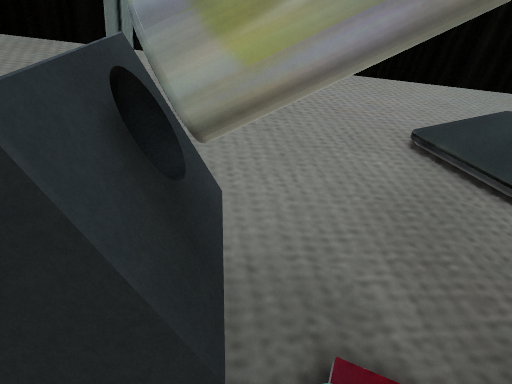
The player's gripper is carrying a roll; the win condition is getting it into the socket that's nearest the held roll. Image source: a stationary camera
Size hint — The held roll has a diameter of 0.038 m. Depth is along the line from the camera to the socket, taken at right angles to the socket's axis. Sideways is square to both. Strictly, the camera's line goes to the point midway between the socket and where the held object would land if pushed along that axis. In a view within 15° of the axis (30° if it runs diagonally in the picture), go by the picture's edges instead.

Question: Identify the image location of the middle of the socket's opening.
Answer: [152, 124]
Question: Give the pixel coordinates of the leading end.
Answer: [166, 76]
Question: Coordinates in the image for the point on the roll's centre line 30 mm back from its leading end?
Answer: [275, 24]
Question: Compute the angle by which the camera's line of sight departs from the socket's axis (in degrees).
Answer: 72 degrees
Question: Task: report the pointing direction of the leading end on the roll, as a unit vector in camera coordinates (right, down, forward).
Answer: [-0.91, 0.42, 0.03]
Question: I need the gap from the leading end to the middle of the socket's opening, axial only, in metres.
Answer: 0.0153 m
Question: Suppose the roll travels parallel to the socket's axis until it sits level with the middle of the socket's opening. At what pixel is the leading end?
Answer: [114, 104]
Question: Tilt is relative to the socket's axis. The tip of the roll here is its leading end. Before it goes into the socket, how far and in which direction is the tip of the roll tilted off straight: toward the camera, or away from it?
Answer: 6° toward the camera
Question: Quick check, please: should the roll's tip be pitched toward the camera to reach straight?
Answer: No
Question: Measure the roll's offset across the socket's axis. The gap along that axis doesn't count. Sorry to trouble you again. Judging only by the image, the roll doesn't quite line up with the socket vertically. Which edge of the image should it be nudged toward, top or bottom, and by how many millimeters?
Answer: Bottom, 9.4 mm
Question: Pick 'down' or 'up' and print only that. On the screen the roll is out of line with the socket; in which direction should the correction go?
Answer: down
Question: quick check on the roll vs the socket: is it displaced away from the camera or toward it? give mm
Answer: toward the camera, 17.9 mm
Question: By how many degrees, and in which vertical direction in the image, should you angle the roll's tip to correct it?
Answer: 2° down
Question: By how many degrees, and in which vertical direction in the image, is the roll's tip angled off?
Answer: 2° up
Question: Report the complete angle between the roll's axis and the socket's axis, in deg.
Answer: 6 degrees
